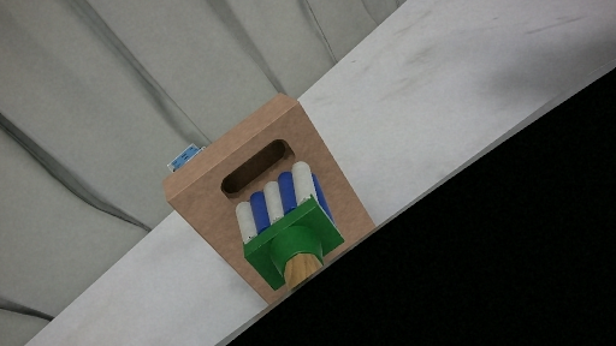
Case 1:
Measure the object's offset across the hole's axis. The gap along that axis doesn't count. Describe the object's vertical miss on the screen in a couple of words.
Too far down
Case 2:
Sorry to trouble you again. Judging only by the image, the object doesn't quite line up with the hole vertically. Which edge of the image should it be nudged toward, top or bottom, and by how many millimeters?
Top, 2.5 mm
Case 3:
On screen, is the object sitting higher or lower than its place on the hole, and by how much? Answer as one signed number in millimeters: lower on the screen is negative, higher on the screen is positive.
-2.5 mm
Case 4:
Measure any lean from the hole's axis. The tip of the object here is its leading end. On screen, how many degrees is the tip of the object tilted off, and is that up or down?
2°, down
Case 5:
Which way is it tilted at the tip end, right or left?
right
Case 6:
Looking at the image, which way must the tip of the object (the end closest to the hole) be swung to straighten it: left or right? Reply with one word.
left
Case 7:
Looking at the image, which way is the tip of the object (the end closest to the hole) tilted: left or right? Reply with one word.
right
